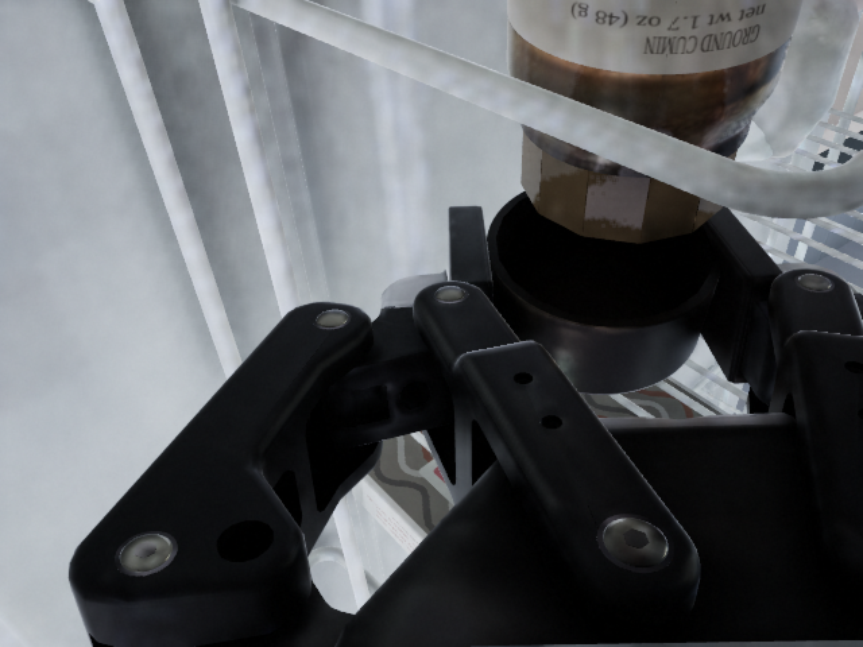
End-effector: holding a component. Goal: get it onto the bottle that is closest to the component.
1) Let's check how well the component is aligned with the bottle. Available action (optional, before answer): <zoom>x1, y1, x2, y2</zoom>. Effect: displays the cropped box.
<zoom>280, 0, 780, 500</zoom>
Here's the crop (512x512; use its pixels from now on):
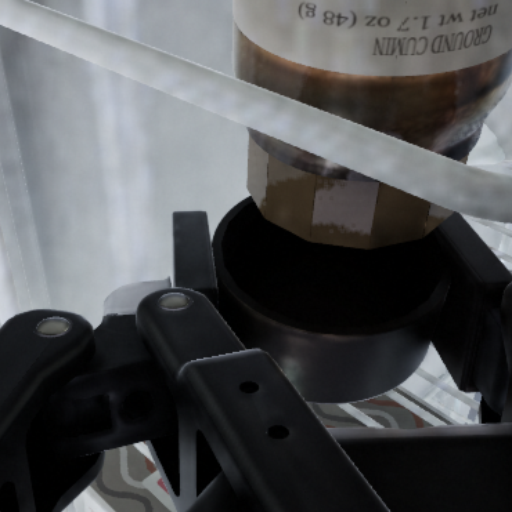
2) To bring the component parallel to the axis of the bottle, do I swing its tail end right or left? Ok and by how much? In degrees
2° right
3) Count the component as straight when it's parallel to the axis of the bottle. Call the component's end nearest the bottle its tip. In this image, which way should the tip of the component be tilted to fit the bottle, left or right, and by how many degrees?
Left, 2 degrees
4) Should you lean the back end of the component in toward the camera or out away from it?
toward
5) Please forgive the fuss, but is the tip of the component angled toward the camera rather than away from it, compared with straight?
Yes
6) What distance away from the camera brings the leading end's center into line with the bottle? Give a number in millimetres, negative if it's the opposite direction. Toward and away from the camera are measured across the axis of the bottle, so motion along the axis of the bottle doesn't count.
11.8
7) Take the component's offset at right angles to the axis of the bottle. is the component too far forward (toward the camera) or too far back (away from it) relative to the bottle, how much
too far forward, 11.8 mm
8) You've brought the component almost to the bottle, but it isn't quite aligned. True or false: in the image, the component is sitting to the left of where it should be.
True
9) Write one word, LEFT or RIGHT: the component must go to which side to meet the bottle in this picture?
RIGHT
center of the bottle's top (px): (350, 185)
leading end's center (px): (330, 249)
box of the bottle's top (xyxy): [249, 133, 454, 248]
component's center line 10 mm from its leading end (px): (323, 289)
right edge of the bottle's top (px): (457, 195)
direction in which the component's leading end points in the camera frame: [-0.02, -0.69, -0.72]
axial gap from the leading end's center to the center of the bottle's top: 6.5 mm
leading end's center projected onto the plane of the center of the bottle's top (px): (333, 221)
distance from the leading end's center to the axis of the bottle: 12.0 mm
